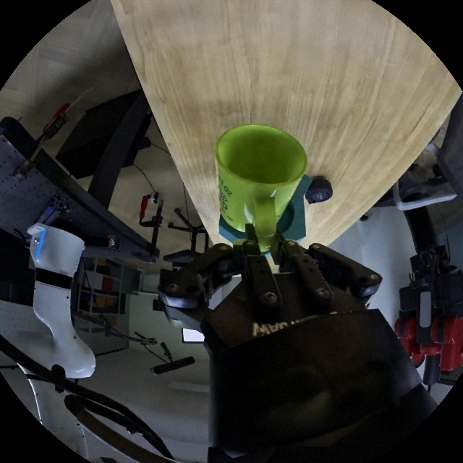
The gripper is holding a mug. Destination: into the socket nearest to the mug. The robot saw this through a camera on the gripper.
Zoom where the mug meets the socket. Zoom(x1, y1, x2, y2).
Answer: zoom(160, 120, 310, 270)
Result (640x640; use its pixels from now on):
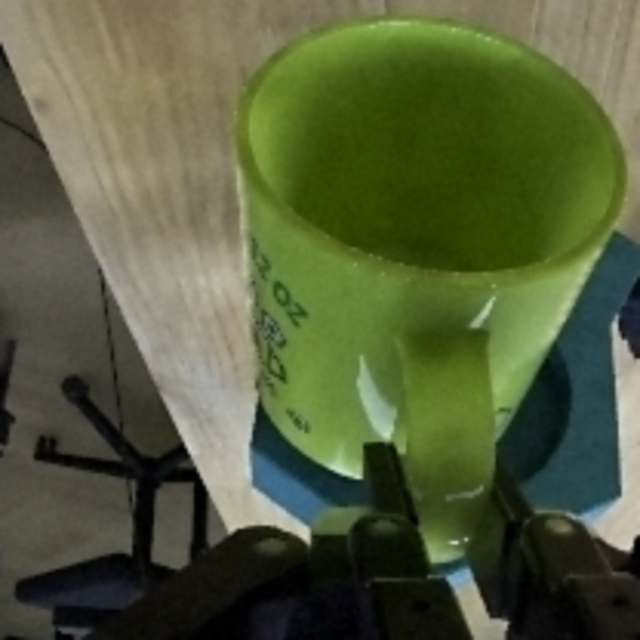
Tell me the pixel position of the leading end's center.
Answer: [388, 359]
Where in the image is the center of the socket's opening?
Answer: [447, 375]
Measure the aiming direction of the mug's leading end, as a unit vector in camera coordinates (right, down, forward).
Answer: [-0.02, 0.39, 0.92]
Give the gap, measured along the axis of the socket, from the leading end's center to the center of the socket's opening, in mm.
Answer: 20
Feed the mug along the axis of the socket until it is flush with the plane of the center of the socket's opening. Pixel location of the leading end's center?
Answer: [380, 390]
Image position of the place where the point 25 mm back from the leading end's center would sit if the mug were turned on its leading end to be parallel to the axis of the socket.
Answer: [400, 313]
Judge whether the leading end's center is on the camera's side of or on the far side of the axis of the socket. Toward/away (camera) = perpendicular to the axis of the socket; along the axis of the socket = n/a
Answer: camera's side
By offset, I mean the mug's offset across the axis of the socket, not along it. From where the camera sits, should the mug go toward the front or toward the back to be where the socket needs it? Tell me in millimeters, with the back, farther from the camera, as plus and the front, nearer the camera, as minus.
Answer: +14 mm
